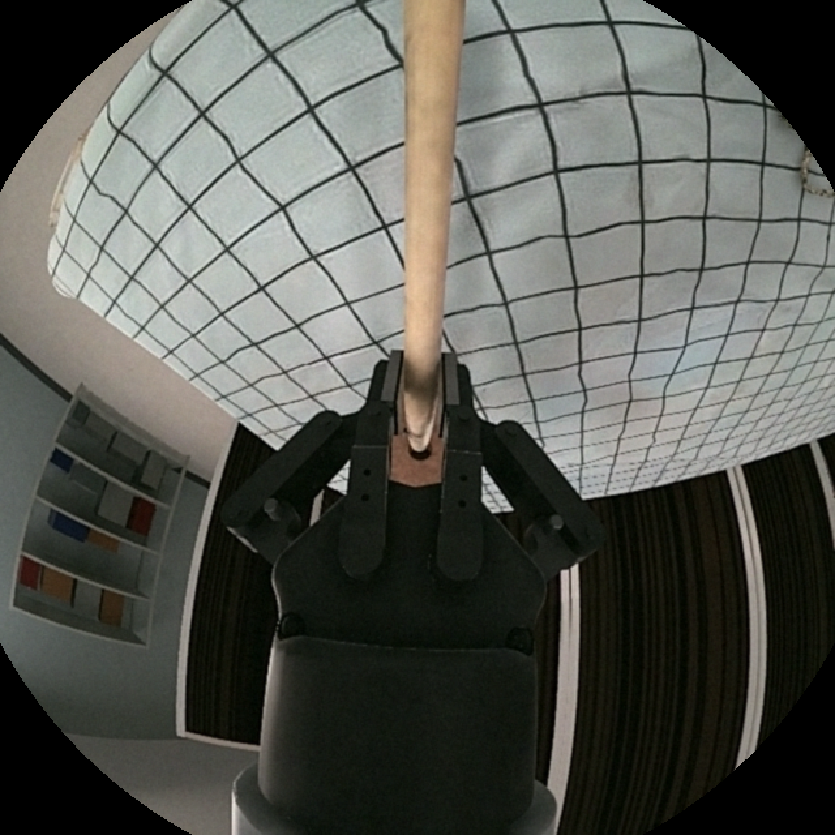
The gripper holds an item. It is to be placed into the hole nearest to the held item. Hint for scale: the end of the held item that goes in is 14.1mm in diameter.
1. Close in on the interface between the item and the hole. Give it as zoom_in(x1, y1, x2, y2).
zoom_in(360, 370, 500, 510)
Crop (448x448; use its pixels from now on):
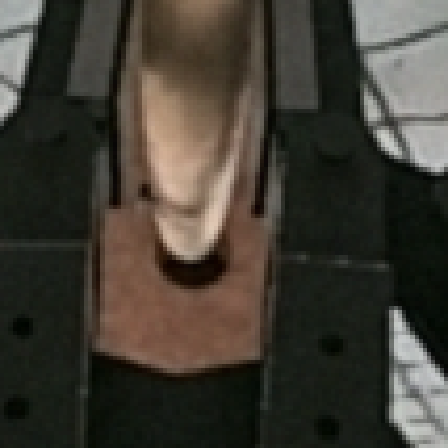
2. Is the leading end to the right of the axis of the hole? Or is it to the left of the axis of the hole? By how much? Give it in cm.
left, 0.07 cm
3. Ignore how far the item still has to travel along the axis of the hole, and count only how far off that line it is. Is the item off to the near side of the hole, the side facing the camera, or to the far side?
near
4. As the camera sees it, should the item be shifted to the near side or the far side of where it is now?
the far side
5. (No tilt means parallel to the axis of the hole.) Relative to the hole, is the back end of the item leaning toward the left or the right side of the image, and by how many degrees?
Toward the right side, 2 degrees
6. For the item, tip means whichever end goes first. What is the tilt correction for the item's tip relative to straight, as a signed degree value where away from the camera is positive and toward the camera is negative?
+4°
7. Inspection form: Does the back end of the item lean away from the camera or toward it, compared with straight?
The back end leans 4° away from the camera.
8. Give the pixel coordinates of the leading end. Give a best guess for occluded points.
(189, 237)
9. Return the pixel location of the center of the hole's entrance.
(193, 253)
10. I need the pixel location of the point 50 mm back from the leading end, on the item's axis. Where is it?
(196, 79)
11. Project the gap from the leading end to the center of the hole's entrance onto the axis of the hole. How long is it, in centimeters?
1.15 cm
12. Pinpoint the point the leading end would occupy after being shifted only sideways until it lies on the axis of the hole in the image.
(192, 228)
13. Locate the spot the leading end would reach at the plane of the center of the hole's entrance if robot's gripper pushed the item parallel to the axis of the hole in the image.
(190, 262)
